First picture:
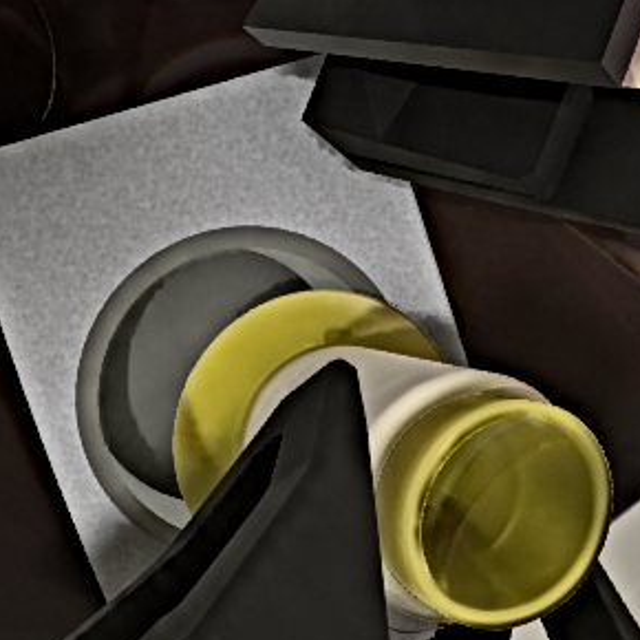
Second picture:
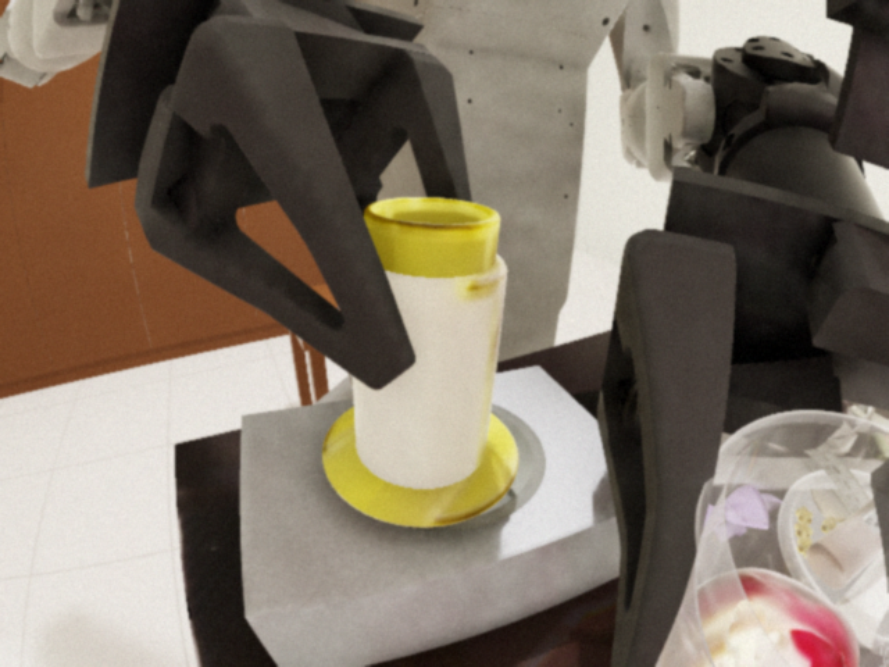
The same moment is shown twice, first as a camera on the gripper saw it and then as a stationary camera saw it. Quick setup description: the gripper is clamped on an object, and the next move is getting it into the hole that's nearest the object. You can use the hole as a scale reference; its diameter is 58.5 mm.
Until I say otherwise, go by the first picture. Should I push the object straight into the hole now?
No. Tilt the object's back end 3.0 degrees toward the bottom of the picture, pivoting on its leading end. Shift the object 11.4 mm to the left and 6.9 mm toward the top of the picture. Then push it straight in.
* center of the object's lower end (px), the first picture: [323, 439]
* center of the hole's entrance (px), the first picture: [250, 397]
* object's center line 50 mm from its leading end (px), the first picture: [445, 487]
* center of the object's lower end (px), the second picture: [420, 451]
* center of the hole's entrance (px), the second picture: [442, 451]
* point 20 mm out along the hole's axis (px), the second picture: [444, 401]
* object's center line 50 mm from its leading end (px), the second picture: [430, 290]
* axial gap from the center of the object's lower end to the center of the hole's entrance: 10.0 mm
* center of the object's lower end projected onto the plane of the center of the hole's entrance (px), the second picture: [420, 475]
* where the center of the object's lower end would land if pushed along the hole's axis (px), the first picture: [307, 429]
